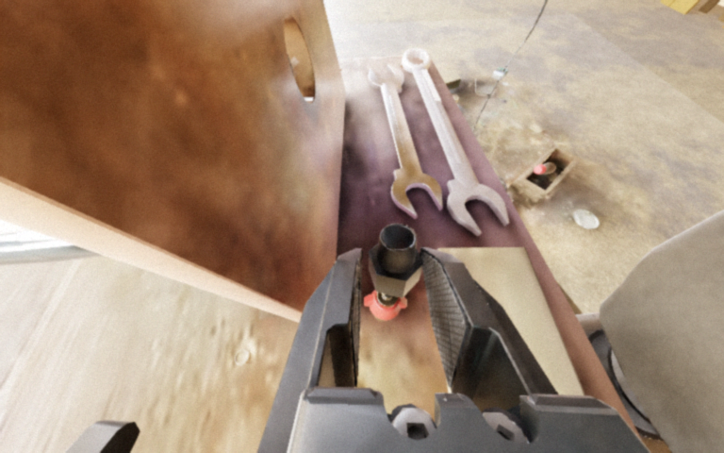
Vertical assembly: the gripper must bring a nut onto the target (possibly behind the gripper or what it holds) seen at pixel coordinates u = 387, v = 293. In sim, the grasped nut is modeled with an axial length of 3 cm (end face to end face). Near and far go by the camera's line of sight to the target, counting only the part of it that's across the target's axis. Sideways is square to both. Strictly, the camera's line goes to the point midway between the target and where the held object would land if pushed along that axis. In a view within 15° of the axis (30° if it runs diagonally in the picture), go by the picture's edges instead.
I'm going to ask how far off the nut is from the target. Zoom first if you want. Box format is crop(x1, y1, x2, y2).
crop(350, 220, 450, 320)
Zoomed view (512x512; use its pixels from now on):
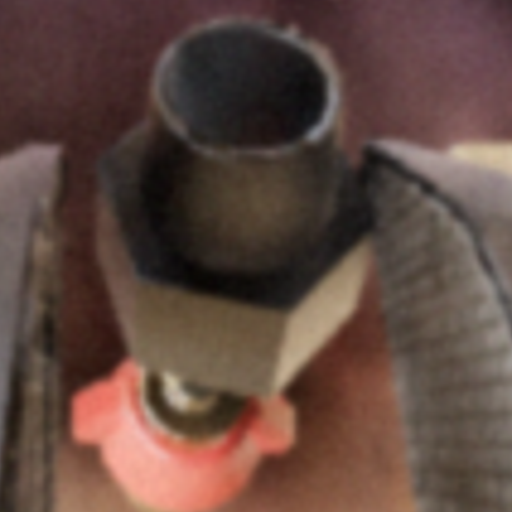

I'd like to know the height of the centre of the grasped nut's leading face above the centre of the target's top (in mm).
3.8

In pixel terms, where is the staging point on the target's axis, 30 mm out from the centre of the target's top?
(229, 274)

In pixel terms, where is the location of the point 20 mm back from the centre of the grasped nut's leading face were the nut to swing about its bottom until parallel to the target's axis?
(247, 205)

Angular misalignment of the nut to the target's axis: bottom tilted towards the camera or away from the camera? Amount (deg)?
11° towards

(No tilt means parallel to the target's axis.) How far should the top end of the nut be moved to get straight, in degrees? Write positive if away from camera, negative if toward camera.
-11°

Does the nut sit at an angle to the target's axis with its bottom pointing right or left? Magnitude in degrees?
5° right

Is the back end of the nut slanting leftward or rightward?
It slants leftward.

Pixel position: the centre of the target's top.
(195, 377)

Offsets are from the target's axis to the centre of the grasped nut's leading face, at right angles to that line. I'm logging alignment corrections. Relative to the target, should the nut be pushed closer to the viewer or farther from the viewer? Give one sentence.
It should be pushed closer to the viewer.

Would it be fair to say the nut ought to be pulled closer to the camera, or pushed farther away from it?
pulled

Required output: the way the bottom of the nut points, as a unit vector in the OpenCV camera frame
[0.03, 0.67, 0.74]

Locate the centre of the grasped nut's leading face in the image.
(222, 283)

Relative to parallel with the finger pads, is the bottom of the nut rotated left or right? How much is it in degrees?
0°

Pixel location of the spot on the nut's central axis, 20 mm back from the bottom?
(238, 160)

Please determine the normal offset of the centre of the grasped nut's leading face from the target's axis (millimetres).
8.4
